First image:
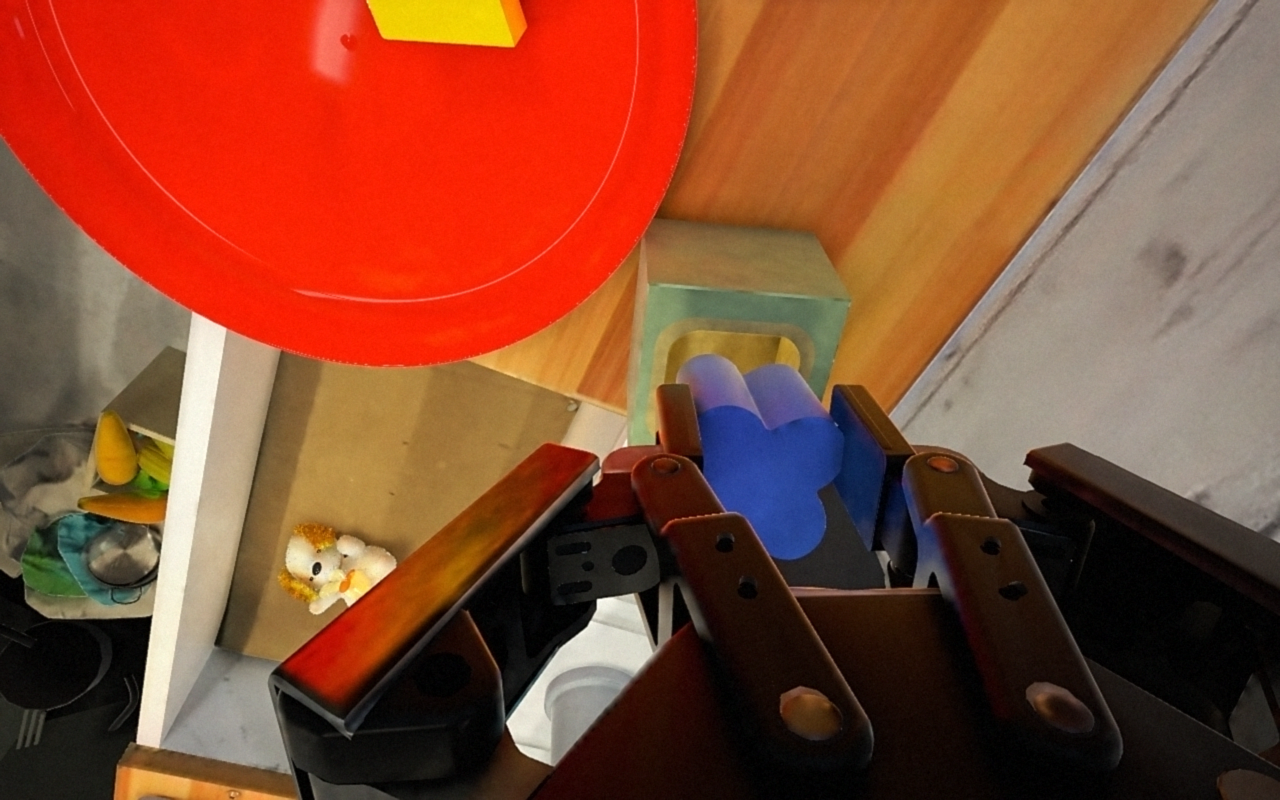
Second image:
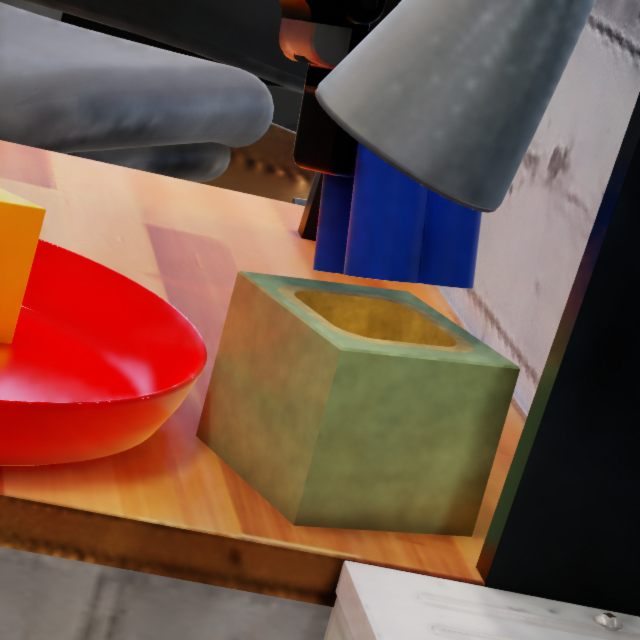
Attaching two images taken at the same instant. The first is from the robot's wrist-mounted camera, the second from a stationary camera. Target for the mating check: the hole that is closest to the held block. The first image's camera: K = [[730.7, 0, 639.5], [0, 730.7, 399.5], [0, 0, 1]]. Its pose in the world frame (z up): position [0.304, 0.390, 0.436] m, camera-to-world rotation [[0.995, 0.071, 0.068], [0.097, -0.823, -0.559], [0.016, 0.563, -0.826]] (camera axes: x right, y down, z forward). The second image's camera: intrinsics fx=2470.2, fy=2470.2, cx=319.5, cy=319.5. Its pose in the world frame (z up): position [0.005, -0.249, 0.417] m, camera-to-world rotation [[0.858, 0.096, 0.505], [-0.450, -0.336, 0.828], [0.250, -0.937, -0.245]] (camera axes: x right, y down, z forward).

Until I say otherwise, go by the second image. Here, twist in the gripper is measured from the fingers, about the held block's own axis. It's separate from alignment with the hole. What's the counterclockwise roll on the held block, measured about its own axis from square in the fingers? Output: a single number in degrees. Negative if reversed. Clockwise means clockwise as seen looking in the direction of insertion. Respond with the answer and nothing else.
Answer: -9
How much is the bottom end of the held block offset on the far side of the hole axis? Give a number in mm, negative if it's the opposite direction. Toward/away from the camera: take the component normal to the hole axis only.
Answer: -1.6
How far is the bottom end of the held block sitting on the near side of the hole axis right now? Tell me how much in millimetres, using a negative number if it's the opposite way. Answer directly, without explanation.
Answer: 1.6
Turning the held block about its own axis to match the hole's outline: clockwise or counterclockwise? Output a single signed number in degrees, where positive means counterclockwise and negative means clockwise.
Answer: 4
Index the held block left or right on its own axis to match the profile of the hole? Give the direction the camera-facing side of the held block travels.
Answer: right
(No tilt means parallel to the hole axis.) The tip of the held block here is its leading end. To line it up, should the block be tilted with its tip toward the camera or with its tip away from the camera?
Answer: Tilt it 11° with its tip away from the camera.
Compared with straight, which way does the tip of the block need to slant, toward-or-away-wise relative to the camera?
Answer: Away from the camera
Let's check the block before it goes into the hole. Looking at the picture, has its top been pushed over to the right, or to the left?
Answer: Left
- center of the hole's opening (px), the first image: (728, 390)
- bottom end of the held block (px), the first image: (733, 420)
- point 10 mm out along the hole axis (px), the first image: (732, 410)
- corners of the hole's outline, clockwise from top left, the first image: (671, 327), (806, 337), (778, 446), (656, 437)
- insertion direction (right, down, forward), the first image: [-0.02, -0.56, 0.83]
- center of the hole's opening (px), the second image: (375, 318)
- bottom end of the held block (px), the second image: (392, 279)
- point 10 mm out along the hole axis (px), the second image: (385, 282)
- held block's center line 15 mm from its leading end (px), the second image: (399, 222)
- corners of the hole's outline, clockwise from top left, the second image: (283, 287), (401, 301), (469, 349), (347, 336)
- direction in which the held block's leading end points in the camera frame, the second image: [-0.11, 0.99, 0.04]
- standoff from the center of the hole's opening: 11.6 mm
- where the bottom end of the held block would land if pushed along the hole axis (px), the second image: (381, 321)
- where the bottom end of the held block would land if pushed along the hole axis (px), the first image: (728, 396)
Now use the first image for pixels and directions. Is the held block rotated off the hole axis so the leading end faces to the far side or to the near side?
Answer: far side
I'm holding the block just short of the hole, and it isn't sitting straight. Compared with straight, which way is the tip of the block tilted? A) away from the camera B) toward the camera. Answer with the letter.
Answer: A
